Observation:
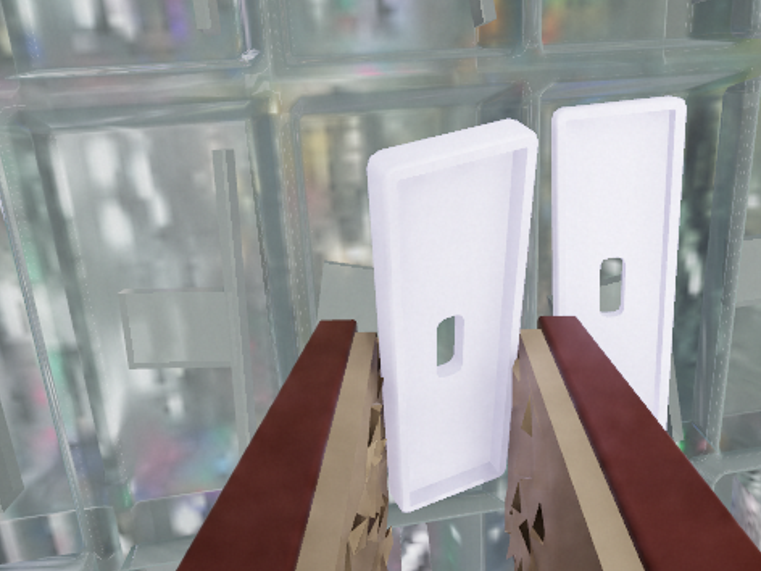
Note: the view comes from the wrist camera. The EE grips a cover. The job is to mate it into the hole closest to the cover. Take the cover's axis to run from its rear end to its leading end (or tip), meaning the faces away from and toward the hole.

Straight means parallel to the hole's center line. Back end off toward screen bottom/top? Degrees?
Toward screen bottom, 20°

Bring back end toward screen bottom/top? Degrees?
Toward screen top, 20°

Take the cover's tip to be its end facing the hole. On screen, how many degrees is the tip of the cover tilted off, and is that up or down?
20°, up

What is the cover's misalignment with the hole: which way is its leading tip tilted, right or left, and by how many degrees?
Left, 13 degrees

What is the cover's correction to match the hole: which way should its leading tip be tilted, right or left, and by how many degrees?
Right, 13 degrees

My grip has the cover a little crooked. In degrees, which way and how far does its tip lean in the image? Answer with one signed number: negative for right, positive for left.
13°

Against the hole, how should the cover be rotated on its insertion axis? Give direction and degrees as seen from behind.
Clockwise 7°

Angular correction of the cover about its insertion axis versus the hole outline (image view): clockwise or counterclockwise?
clockwise

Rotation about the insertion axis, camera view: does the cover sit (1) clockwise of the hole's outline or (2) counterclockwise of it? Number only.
2
